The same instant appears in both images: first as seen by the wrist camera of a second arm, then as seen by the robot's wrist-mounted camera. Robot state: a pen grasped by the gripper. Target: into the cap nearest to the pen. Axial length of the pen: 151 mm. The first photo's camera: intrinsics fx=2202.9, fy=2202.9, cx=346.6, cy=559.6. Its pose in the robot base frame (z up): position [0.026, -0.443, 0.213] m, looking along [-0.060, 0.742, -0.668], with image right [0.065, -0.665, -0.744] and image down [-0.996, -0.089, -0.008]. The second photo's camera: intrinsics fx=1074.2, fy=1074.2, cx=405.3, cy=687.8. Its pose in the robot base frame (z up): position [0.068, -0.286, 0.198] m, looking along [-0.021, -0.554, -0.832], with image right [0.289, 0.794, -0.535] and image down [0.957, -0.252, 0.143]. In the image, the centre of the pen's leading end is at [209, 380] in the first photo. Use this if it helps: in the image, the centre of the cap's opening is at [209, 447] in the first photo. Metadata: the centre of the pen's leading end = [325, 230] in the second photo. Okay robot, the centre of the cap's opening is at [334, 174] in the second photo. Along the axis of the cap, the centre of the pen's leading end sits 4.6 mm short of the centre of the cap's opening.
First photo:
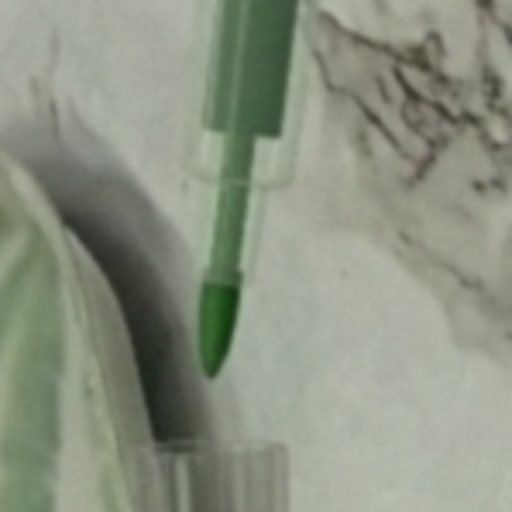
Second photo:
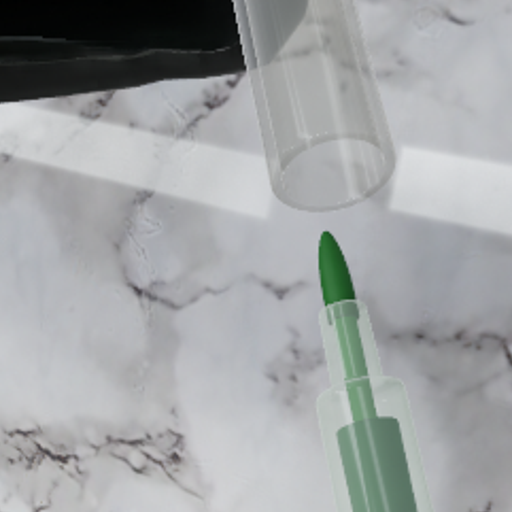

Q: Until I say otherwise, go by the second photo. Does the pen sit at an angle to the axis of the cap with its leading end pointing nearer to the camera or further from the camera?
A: Nearer
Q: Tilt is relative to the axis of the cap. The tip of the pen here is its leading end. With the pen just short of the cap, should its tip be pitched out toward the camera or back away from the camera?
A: Back away from the camera
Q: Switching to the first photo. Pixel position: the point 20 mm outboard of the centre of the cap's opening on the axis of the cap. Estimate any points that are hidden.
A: [201, 140]
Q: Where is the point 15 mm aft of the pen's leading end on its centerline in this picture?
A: [239, 148]
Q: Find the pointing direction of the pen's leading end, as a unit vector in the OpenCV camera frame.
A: [-0.13, 0.98, 0.13]
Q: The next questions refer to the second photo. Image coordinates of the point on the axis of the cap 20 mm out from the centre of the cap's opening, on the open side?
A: [389, 405]
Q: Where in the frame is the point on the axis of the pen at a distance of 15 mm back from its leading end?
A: [364, 414]
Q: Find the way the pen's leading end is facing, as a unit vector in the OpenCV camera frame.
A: [-0.21, -0.98, -0.04]
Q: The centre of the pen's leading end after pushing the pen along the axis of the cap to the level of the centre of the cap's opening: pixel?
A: [312, 179]
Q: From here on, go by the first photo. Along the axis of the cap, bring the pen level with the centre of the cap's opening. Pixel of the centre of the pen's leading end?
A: [211, 449]
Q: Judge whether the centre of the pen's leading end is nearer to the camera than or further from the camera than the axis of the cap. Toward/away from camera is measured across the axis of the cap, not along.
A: Nearer
